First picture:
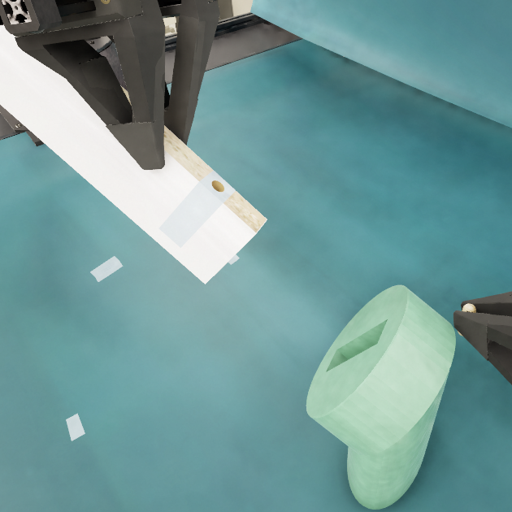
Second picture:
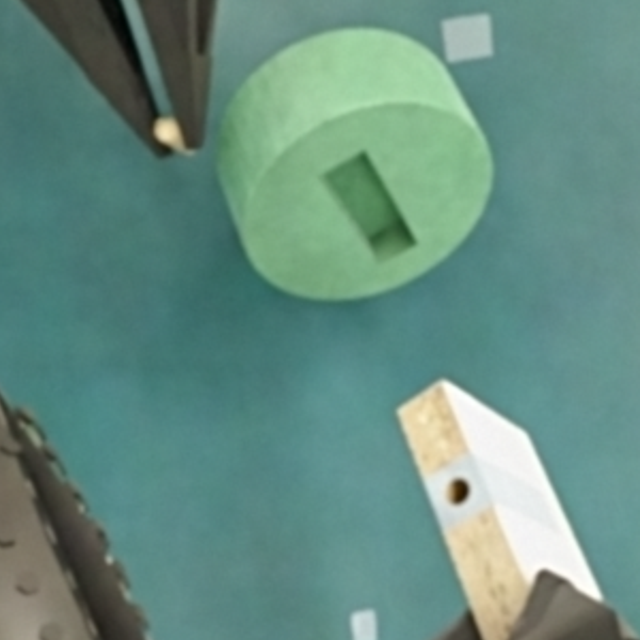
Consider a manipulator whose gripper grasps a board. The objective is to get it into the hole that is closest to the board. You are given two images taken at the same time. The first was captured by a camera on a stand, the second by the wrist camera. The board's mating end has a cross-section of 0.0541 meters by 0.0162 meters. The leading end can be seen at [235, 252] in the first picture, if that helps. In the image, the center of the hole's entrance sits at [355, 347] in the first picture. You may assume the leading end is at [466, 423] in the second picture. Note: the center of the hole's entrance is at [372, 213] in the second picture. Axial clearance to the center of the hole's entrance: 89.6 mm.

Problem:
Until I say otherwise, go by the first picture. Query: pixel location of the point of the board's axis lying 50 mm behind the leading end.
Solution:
[170, 194]
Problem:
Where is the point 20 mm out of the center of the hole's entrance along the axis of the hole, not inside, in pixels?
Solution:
[329, 326]
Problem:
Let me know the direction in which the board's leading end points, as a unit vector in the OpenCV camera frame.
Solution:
[0.73, 0.68, 0.11]
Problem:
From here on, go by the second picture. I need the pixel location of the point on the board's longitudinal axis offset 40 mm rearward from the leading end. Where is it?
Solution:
[513, 534]
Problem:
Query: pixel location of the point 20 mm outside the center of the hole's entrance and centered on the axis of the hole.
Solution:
[391, 254]
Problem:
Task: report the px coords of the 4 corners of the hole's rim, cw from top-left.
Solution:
[316, 176], [364, 149], [419, 244], [378, 266]
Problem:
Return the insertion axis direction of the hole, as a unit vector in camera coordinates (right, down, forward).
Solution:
[-0.37, -0.84, 0.39]
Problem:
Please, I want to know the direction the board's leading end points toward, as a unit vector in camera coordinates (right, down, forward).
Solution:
[-0.33, -0.82, 0.46]
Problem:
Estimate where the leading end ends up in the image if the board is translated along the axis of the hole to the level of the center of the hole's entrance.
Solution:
[372, 216]
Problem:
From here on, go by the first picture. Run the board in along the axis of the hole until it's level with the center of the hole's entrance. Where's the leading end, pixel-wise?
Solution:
[354, 347]
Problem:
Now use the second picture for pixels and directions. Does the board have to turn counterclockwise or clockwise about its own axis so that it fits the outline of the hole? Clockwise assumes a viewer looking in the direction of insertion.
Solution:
Clockwise
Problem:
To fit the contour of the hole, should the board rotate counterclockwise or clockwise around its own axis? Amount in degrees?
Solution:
Clockwise, 13.7°
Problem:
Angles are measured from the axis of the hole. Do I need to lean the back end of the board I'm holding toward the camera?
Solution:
No.
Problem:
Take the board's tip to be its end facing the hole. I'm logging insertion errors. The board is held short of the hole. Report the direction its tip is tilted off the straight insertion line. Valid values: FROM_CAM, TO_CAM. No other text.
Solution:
FROM_CAM
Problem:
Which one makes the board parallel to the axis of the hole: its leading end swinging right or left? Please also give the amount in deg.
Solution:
Left, 1.3°
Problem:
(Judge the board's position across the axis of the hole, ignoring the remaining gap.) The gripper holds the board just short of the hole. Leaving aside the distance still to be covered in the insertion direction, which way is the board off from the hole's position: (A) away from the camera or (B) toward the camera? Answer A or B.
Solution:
A
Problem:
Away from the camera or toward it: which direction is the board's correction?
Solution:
Toward the camera.
